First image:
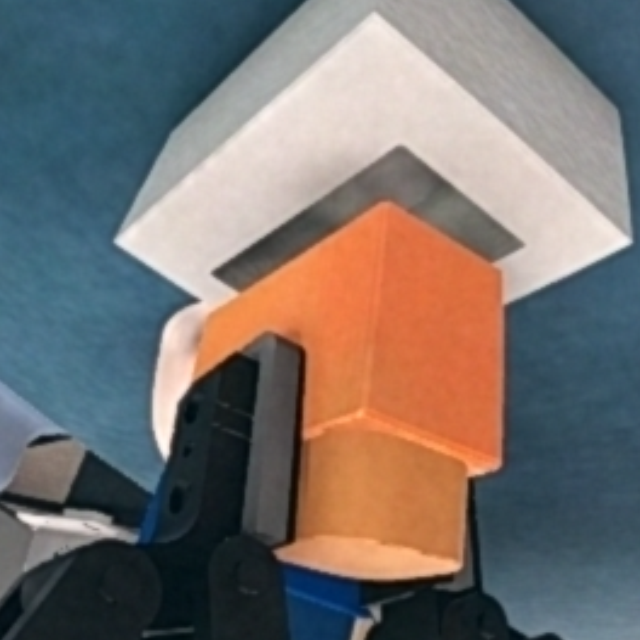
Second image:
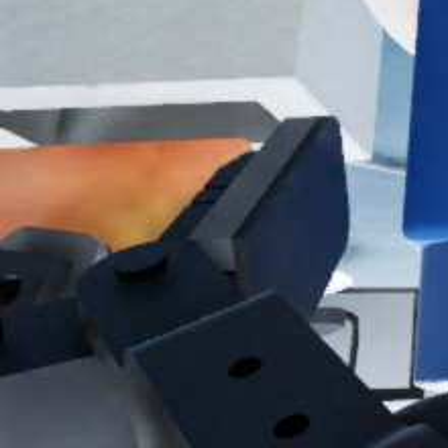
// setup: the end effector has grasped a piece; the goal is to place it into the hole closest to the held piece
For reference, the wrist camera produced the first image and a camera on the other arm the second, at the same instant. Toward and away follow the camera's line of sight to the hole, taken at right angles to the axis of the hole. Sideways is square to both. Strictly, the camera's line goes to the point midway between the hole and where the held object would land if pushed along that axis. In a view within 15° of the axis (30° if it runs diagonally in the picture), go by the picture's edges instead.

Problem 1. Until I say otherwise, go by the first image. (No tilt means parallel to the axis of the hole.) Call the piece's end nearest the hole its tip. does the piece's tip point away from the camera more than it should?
no
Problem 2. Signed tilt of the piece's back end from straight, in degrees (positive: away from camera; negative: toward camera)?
+3°
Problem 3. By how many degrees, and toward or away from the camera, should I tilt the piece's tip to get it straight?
3 degrees, away from the camera.
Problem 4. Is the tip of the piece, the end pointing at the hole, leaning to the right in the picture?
No
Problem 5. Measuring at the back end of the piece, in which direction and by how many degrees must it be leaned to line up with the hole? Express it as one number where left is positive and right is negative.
+5°
